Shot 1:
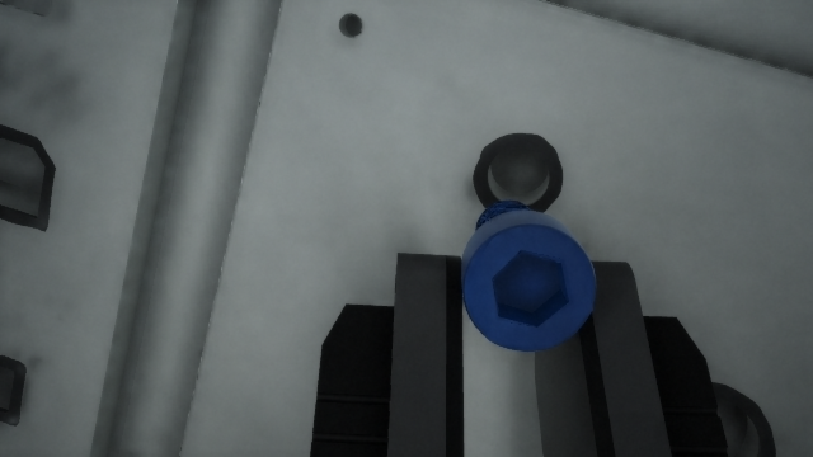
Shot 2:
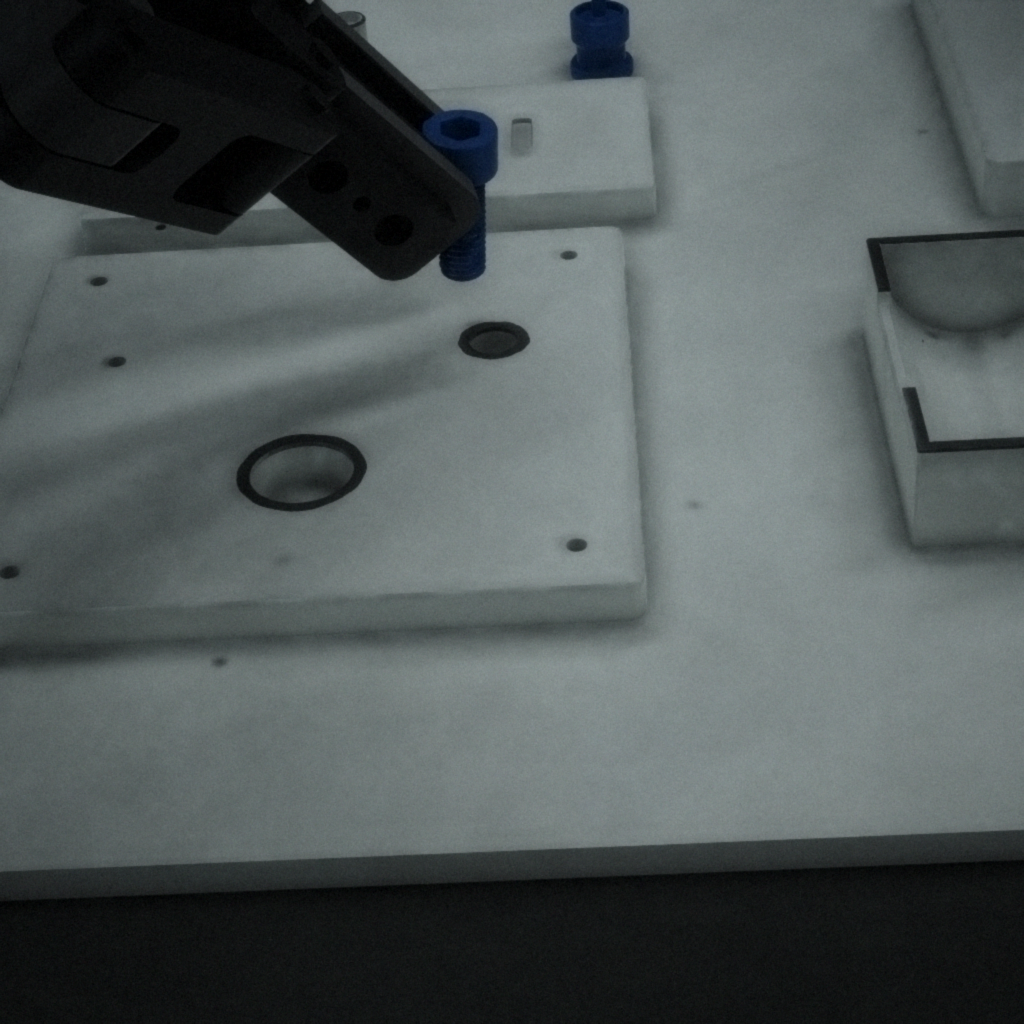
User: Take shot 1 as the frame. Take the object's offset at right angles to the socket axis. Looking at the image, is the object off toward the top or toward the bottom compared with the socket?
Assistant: It's off toward the bottom of the image.
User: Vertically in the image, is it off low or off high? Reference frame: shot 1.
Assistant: Low
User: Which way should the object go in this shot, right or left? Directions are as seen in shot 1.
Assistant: It should go right.
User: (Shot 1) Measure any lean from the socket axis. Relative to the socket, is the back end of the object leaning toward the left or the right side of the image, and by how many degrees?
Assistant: Toward the right side, 5 degrees
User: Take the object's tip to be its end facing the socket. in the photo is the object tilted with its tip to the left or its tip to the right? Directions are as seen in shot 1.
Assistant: left
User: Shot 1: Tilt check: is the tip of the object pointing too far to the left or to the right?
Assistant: left
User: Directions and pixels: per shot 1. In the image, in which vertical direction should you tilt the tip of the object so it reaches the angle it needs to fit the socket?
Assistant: Up
